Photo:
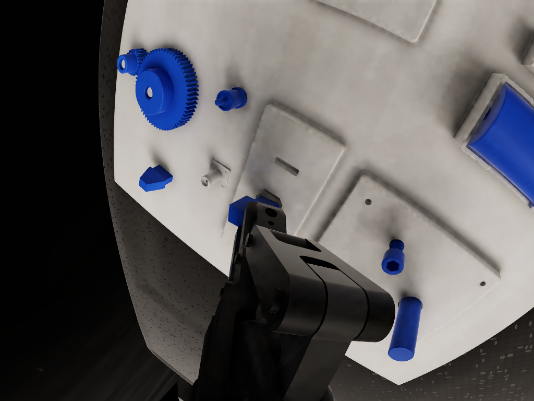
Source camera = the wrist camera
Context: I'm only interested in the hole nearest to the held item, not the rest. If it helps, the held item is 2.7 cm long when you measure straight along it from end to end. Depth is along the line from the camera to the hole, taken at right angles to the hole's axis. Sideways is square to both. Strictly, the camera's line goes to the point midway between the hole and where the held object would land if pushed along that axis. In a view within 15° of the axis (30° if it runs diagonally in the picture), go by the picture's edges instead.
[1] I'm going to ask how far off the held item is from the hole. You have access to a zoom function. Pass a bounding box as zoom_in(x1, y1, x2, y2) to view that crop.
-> zoom_in(210, 150, 310, 250)
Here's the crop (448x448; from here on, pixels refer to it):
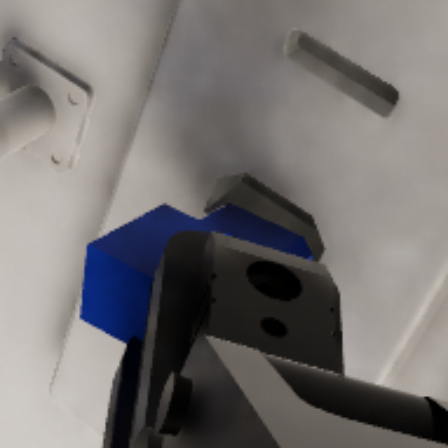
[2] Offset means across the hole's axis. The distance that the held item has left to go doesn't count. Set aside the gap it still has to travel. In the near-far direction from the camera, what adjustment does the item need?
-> Move it nearer the camera.
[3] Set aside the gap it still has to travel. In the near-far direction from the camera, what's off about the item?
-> It's too far from the camera.
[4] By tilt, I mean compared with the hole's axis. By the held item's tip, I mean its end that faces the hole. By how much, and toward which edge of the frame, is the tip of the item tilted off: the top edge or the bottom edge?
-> 6.5° toward the bottom edge
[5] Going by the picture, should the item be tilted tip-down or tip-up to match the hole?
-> tip-up
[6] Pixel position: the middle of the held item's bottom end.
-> (261, 242)
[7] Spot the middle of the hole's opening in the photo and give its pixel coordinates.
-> (266, 221)
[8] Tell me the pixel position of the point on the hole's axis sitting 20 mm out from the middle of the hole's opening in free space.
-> (192, 287)
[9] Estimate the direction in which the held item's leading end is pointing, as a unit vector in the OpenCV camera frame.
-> [0.55, -0.34, 0.77]
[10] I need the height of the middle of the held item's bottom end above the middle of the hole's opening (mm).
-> 1.5 mm
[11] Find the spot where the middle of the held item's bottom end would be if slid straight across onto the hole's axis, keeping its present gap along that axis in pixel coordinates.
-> (261, 225)
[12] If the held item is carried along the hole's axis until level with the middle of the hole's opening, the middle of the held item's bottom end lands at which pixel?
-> (266, 238)
